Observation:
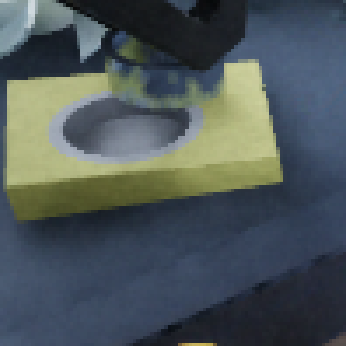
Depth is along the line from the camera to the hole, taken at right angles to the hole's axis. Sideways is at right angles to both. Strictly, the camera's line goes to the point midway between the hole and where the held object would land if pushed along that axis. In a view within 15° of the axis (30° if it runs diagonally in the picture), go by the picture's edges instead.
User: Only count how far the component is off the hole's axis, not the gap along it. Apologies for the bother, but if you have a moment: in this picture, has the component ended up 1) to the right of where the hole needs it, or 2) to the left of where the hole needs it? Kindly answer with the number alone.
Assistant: 1
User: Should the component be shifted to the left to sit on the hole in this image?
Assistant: Yes
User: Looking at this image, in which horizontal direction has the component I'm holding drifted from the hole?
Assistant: To the right.
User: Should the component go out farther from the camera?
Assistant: No
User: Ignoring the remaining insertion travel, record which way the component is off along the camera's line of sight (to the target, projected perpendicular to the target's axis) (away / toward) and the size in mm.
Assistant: Away, 6.2 mm
